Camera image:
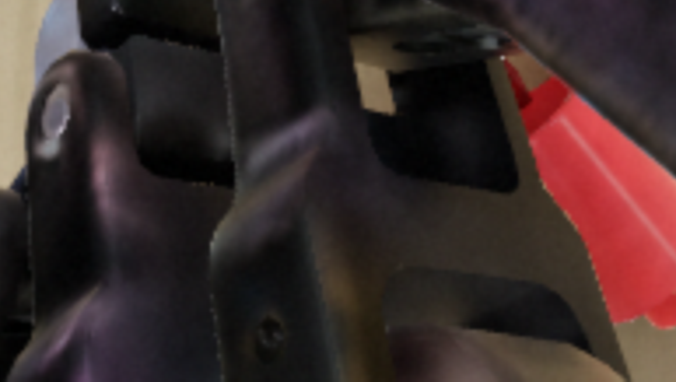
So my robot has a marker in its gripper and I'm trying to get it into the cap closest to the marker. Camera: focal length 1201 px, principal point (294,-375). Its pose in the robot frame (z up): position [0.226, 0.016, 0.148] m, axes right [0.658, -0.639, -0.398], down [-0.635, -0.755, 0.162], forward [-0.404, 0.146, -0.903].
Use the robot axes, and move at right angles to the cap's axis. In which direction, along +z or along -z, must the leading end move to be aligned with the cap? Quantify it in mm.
-z, 2 mm
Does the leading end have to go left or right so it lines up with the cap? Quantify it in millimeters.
0 mm
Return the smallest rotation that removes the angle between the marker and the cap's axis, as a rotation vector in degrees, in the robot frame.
[-10, 0, 1]
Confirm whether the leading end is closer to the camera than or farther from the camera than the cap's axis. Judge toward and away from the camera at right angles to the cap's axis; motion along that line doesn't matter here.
Closer
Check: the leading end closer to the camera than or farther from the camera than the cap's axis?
Closer
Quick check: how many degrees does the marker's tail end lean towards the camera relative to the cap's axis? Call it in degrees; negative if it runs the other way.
9
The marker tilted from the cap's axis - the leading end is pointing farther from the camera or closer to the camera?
Farther
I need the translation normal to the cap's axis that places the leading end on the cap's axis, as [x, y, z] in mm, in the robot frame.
[-1.4, 0.0, -2.1]
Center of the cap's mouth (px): (531,113)
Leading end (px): (524,102)
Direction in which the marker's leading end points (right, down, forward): [0.68, 0.73, 0.02]
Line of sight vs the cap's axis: 75°
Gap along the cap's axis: 2 mm
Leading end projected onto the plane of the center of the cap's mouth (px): (536,116)
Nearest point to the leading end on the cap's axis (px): (520,98)
